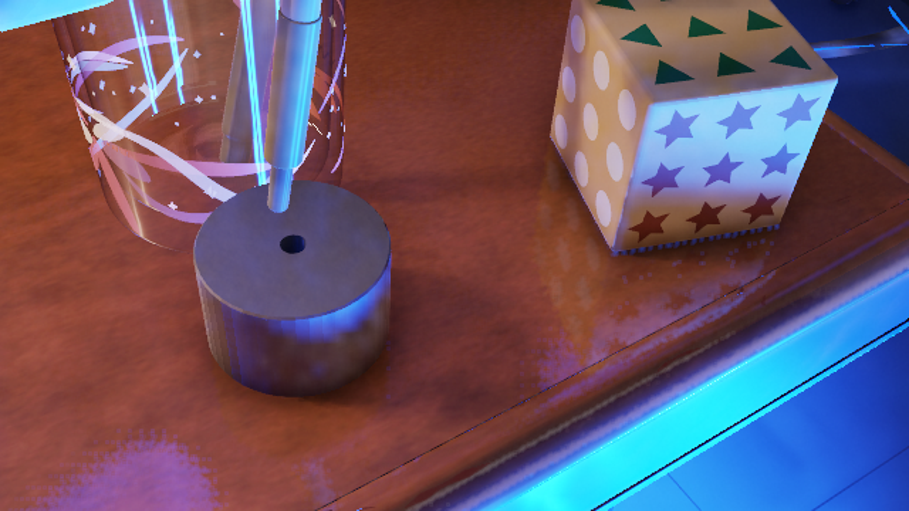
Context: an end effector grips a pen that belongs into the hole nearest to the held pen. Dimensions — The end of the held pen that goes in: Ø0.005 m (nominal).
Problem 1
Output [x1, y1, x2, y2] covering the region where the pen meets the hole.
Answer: [100, 70, 360, 330]
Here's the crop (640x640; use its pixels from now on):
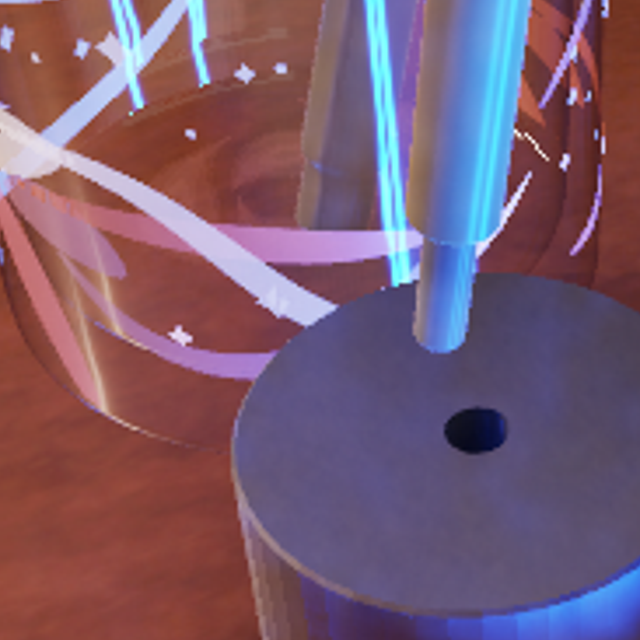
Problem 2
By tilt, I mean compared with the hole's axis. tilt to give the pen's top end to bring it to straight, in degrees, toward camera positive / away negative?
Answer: +2.9°
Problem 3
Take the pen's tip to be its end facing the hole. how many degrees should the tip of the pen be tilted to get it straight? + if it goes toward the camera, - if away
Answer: -2.9°
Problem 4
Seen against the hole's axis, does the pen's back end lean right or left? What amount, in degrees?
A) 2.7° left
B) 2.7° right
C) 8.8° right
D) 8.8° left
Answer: C
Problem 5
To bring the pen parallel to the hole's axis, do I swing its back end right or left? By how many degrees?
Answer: Left, 8.8°
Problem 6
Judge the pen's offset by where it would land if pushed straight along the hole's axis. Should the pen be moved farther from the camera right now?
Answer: Yes
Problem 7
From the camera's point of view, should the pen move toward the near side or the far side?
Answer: Toward the far side.
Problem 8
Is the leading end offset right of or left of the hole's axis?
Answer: Left
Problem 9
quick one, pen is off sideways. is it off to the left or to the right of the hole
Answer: to the left
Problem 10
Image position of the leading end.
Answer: (439, 337)
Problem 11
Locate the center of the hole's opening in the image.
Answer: (477, 430)
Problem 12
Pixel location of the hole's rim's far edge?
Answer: (475, 407)
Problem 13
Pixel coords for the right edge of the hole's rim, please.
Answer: (510, 427)
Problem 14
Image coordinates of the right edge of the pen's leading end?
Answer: (464, 338)
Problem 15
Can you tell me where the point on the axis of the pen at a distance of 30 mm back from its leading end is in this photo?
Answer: (469, 75)
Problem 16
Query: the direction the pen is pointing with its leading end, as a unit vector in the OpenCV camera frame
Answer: [-0.20, 0.73, 0.65]
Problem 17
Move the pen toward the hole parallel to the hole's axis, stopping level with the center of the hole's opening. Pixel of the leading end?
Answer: (451, 476)
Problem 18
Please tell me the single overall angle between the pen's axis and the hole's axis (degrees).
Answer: 9.3°
